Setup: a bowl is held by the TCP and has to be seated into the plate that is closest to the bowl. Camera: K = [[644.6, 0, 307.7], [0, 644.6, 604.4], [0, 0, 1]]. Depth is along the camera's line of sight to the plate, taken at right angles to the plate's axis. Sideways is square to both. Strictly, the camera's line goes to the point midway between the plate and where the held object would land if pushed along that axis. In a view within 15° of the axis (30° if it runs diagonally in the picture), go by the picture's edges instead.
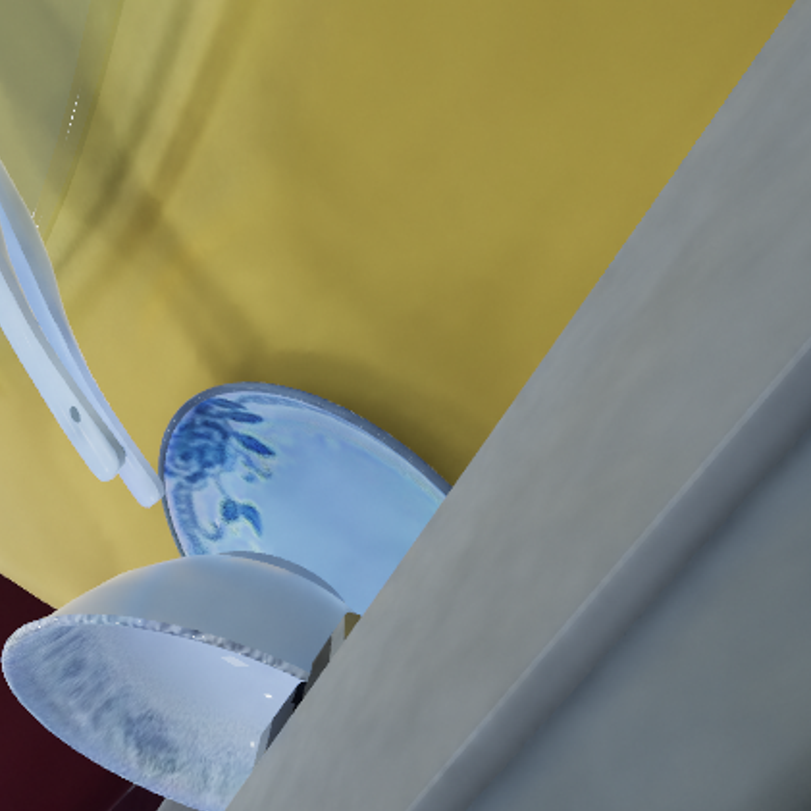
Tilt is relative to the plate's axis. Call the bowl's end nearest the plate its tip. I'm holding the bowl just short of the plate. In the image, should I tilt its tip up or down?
Down
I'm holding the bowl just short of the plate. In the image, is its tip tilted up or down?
Up
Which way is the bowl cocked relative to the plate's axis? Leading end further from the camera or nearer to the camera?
further
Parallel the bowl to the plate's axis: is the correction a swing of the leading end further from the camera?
no
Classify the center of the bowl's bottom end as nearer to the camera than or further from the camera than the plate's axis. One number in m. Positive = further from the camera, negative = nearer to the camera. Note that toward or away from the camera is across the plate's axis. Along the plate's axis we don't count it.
-0.0291
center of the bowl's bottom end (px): [270, 607]
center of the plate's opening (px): [322, 601]
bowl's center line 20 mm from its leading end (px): [248, 663]
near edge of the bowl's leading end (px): [303, 565]
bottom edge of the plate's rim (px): [478, 758]
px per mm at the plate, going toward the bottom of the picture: 2.8
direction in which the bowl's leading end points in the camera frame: [0.27, -0.78, 0.56]
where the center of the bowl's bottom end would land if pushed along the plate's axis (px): [332, 547]
